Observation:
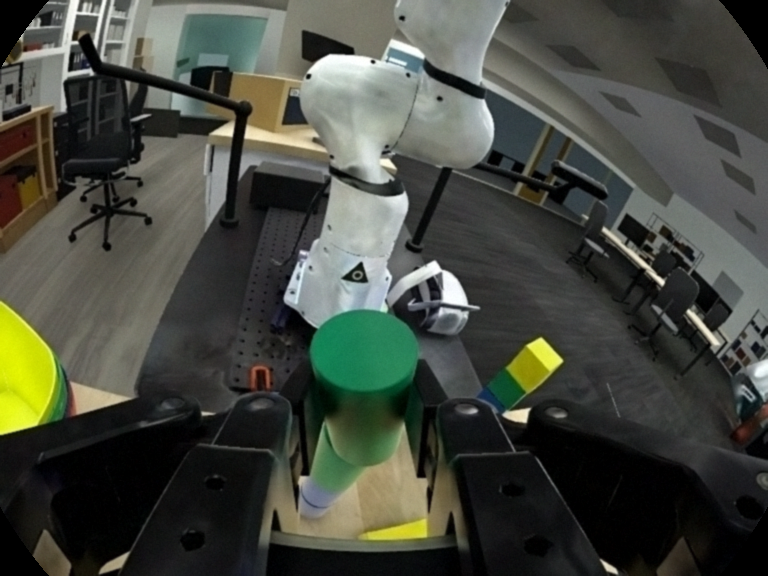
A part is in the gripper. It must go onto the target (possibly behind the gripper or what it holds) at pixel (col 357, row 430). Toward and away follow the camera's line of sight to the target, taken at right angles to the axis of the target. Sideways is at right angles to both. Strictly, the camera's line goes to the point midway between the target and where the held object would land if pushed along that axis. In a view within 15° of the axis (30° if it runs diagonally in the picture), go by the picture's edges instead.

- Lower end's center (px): (365, 434)
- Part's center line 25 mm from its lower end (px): (364, 407)
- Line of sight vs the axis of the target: 29 degrees
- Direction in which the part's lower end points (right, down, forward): [-0.04, 0.78, 0.62]
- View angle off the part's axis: 24 degrees
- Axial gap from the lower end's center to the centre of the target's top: 6.4 mm
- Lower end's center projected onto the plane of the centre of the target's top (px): (361, 440)
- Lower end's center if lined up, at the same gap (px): (360, 424)
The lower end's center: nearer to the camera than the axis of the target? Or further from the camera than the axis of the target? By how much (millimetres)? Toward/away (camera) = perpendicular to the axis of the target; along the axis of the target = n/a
3.2 mm nearer
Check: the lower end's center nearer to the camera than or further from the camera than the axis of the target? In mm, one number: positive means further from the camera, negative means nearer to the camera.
-3.2
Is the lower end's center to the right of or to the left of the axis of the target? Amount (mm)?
4.0 mm right
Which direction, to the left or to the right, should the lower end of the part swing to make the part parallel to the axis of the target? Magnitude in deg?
13 degrees left
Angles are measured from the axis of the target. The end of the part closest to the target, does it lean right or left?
It leans right.
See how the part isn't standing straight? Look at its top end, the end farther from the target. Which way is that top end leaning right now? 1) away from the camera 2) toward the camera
2
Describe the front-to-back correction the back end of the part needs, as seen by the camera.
Leaning away from the camera
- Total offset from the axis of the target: 5.1 mm
